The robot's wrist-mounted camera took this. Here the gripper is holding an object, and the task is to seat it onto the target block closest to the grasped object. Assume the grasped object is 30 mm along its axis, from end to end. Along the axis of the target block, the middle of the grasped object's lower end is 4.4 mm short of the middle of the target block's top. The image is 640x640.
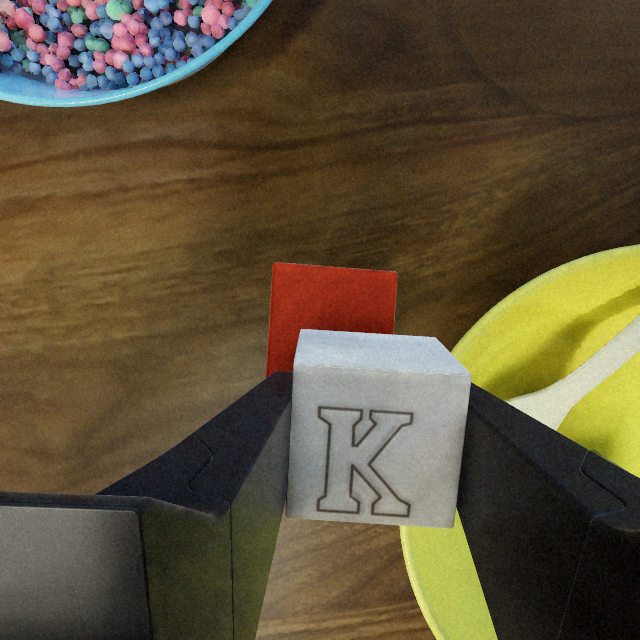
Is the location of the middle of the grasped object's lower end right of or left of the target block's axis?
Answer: Right
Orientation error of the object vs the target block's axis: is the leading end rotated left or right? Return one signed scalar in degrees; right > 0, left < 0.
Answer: -1
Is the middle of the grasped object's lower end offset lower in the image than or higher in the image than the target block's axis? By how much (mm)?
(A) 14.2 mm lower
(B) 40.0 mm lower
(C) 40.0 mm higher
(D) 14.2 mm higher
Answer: A
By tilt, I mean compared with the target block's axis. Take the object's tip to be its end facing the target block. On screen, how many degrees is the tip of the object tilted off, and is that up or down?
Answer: 8°, up
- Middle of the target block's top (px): (330, 329)
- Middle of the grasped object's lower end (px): (363, 394)
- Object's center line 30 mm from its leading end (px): (375, 448)
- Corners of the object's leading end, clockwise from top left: (300, 328), (436, 336), (423, 458), (293, 450)
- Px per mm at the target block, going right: 4.3
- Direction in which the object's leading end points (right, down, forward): [0.01, -0.17, 0.98]
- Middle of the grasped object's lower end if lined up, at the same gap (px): (330, 331)
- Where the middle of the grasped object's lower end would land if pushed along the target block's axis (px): (362, 391)
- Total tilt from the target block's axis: 8°
